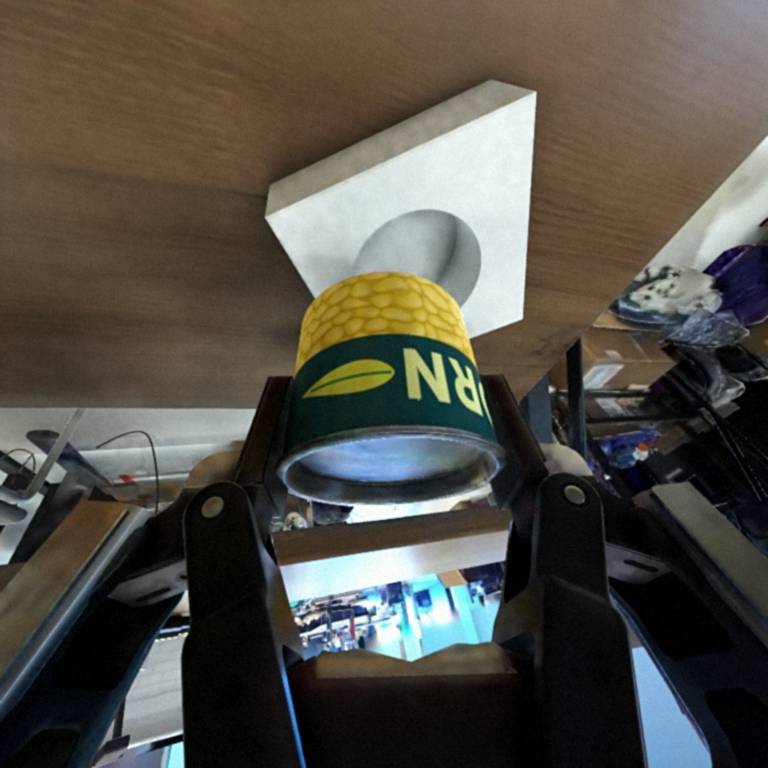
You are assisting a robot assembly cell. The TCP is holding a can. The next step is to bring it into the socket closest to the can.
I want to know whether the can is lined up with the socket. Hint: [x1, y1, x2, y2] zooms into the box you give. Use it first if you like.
[150, 100, 600, 550]
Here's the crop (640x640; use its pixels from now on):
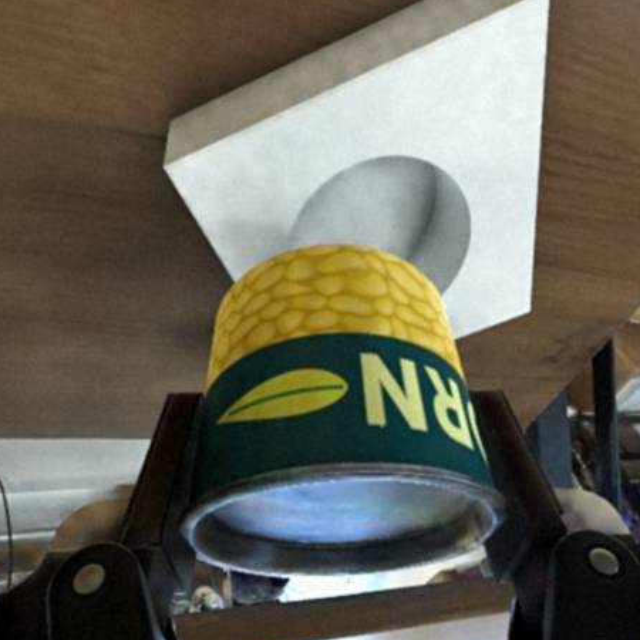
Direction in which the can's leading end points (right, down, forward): [-0.04, -0.83, 0.56]
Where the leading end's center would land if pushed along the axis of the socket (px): (311, 269)
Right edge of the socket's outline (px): (470, 219)
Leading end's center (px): (331, 340)
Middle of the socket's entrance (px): (379, 258)
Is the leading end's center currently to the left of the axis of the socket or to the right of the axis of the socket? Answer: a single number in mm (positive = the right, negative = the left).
-22.3
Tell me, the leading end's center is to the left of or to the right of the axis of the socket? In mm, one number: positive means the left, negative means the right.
+22.3
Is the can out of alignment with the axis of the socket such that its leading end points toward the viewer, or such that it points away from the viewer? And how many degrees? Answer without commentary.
Toward, 3°
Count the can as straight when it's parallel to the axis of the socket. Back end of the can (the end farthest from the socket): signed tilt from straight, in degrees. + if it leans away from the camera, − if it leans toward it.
3°
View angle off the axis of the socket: 35°
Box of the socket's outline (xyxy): [285, 155, 471, 332]
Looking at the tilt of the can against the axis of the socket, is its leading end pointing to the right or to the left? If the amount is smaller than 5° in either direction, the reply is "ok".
Right
